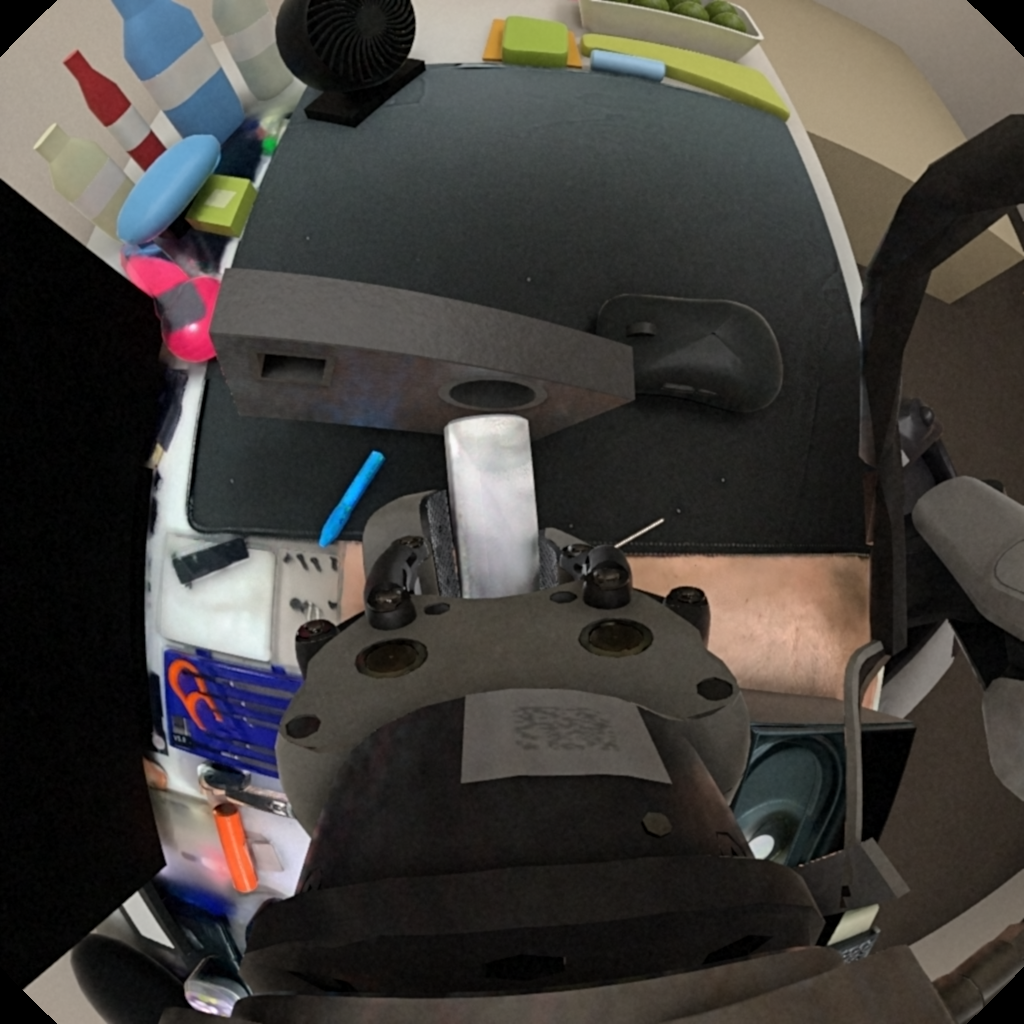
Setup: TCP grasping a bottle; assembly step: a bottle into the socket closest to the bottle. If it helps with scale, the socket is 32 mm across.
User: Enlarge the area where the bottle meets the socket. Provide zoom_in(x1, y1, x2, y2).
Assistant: zoom_in(290, 340, 620, 670)
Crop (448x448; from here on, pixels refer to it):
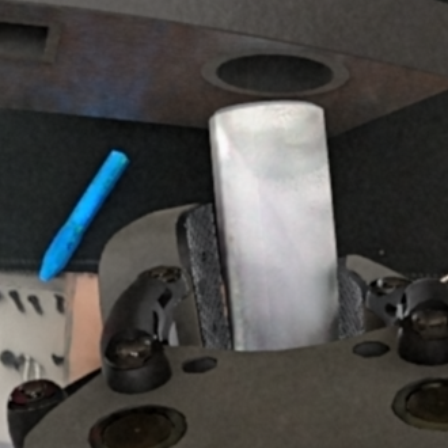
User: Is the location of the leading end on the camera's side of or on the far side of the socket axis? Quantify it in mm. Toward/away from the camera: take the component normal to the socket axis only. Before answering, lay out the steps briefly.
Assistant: Leading end at (265, 107), socket at (274, 74)
Gap along the axis ≈ 8.7 mm
Pushed straight in, it lands at (266, 76)
Its miss has a component of 2.2 px away from the camera
Scale that way ≈ 1.19 px/mm
Offset = 2.2 / 1.19 = 1.8 mm
Answer: far side, 1.8 mm
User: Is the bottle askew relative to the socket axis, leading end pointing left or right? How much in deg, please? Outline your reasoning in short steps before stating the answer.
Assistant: Leading end at (265, 107)
50 mm back along its center line: (281, 293)
If it were straight, that would be at (259, 295)
The difference has a component of 22.0 px right
At about 3.8 px/mm, that's 22.0 / 3.8 = 5.8 mm
Its back end leans asin(5.8 / 50) = 7° that way, so its leading end points left
Answer: left, 7 degrees
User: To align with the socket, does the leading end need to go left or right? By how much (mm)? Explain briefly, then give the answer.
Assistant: Leading end at (265, 107), socket at (274, 74)
Gap along the axis ≈ 8.7 mm
Pushed straight in, it lands at (266, 76)
Its miss has a component of 8.6 px left
Scale that way ≈ 3.7 px/mm
Offset = 8.6 / 3.7 = 2.3 mm
Answer: right, 2.3 mm
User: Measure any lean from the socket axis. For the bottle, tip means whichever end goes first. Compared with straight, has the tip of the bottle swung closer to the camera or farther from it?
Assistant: closer
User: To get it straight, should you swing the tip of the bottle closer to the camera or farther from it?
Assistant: farther
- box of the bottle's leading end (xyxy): [212, 96, 317, 117]
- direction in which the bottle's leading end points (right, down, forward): [-0.09, -1.00, -0.02]
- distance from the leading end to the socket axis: 3.0 mm
